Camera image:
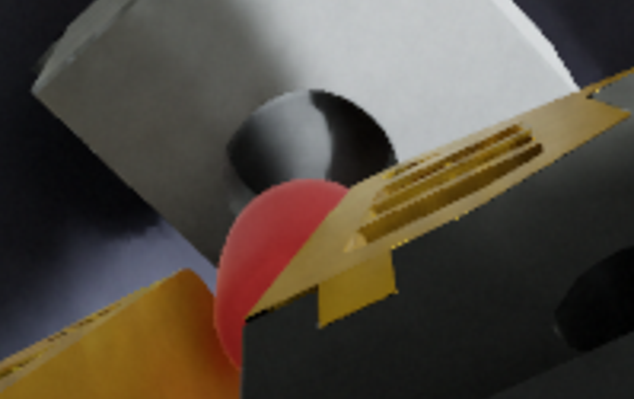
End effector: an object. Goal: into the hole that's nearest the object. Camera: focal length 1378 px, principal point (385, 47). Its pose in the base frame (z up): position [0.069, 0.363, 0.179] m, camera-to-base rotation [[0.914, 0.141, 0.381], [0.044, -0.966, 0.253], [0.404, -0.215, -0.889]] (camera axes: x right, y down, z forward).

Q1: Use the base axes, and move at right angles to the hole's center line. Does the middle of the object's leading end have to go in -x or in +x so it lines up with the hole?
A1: -x
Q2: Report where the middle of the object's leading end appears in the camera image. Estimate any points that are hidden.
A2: (310, 258)
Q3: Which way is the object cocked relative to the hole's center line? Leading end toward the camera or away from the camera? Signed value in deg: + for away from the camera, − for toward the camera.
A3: 3.3
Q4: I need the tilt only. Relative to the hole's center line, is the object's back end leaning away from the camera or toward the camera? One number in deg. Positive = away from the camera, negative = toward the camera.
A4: -3.3
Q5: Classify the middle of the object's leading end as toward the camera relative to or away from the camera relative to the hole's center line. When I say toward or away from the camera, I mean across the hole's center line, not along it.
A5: Away
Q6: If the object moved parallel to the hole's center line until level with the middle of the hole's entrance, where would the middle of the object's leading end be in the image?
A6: (309, 215)
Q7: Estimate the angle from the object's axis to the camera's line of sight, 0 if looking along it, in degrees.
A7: 22.3°
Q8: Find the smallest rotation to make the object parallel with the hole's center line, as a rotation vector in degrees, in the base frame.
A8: [2, 3, 3]
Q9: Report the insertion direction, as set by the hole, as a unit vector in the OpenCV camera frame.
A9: [-0.06, -0.29, 0.96]
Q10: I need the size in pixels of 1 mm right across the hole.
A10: 10.0
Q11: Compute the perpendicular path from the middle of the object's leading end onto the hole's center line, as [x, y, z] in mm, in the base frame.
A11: [-1.0, 3.8, 2.1]
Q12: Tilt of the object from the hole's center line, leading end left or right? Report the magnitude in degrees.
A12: Right, 3.0°
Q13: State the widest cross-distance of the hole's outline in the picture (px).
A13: 178 px
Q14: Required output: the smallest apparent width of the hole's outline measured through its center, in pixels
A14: 164 px
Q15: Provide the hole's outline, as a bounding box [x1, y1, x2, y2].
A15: [221, 90, 398, 255]
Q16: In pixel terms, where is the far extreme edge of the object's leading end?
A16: (311, 338)
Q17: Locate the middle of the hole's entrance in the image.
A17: (310, 174)
